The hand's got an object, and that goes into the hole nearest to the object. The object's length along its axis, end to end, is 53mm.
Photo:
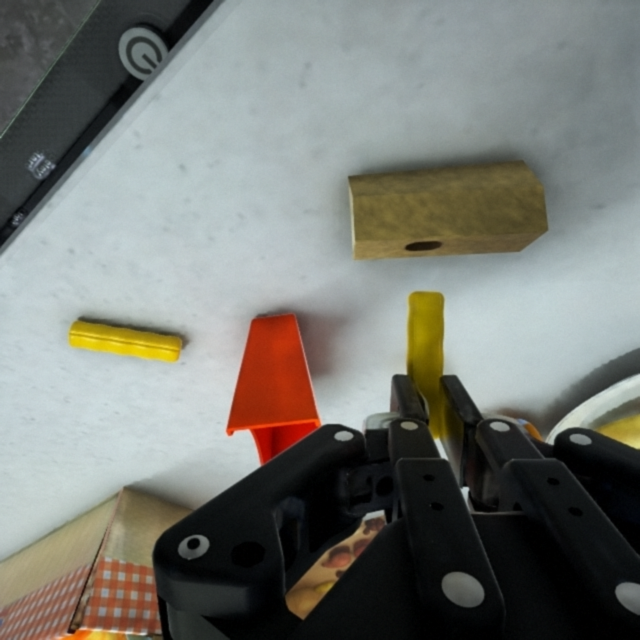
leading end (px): [425, 291]
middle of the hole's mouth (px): [423, 246]
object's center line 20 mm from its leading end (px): [424, 346]
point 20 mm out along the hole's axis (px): [427, 296]
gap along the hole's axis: 19.6 mm
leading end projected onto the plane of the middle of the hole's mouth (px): [421, 239]
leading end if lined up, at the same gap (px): [427, 295]
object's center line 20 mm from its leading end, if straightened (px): [429, 346]

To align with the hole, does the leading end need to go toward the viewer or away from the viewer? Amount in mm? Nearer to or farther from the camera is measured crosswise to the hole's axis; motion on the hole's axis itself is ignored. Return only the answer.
8.4 mm away

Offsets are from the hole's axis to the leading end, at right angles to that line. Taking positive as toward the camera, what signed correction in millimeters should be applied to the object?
-8.4 mm

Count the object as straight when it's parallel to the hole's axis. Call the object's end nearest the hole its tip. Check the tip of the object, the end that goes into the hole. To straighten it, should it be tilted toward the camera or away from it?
Away from it
